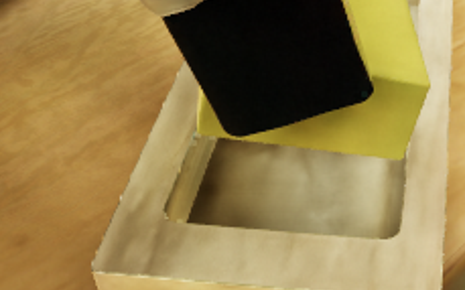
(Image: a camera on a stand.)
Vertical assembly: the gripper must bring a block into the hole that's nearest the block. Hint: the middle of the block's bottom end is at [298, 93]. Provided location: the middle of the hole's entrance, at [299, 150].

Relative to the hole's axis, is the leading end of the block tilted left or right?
Left
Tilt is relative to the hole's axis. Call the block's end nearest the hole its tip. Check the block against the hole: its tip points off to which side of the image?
Left
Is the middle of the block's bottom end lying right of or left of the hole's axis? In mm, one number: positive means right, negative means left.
0
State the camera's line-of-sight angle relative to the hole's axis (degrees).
48°
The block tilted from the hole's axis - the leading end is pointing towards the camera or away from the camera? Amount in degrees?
0°
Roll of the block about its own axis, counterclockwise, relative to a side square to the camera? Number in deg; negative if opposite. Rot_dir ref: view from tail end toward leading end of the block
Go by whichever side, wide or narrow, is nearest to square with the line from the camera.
13
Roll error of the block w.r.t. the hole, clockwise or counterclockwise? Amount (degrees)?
Counterclockwise, 13°
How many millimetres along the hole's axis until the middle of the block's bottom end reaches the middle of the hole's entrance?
13 mm
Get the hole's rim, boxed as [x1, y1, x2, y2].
[159, 74, 414, 243]
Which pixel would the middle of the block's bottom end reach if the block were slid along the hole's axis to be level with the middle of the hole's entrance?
[301, 151]
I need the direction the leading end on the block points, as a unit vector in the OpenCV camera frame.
[-0.31, 0.71, 0.63]
